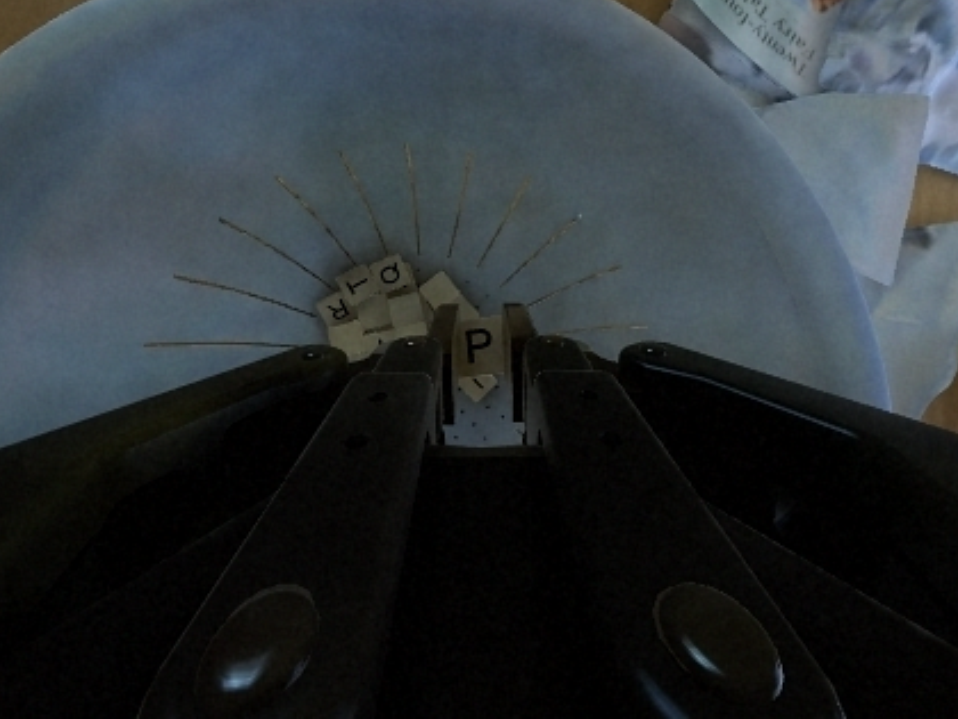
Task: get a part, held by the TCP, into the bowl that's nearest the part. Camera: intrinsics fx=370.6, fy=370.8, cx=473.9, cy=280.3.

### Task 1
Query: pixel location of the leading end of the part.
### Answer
(480, 347)
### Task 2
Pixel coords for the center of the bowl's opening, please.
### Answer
(411, 388)
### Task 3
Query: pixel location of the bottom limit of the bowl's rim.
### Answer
(406, 672)
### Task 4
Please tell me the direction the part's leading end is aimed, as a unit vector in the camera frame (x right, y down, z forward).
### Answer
[0.02, 0.34, 0.94]
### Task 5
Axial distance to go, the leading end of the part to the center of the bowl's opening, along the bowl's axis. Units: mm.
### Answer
Unclear when looking along the axis: roughly 25 to 42 mm. A look from the side would settle it.
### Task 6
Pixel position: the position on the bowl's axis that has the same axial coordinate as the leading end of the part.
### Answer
(403, 405)
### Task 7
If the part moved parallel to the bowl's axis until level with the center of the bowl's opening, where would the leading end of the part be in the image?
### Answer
(473, 342)
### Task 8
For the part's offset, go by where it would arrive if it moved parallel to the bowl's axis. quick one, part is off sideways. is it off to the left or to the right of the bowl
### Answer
to the right
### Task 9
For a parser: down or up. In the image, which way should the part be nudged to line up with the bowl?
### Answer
down
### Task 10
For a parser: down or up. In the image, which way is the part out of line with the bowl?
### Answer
up
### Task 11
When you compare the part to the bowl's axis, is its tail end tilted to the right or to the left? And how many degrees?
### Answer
Hard to tell from this view: somewhere between 43° left and 3° right. I'd look again from closer, or from another side.
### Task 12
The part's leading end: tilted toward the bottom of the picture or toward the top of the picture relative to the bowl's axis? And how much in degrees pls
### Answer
Hard to tell from this view: somewhere between 8° down and 53° down. I'd look again from closer, or from another side.
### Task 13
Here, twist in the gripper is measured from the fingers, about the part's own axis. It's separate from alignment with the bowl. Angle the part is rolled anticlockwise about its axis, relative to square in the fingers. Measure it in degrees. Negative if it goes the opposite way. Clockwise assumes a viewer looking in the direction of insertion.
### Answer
8
